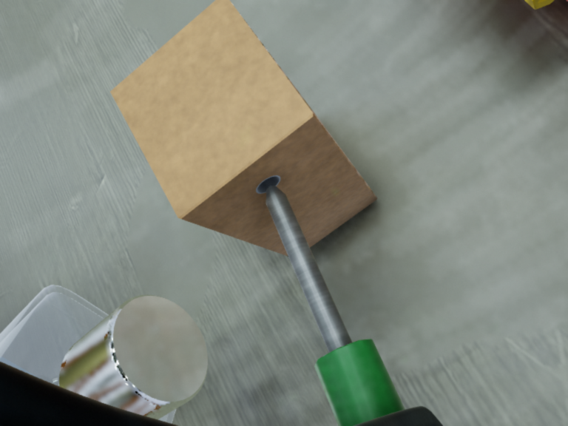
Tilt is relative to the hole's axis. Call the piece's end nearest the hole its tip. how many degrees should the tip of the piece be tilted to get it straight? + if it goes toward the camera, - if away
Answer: +5°
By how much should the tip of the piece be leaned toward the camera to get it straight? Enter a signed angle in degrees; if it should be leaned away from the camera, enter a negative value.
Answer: 5°
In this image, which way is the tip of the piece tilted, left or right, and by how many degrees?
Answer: Right, 8 degrees
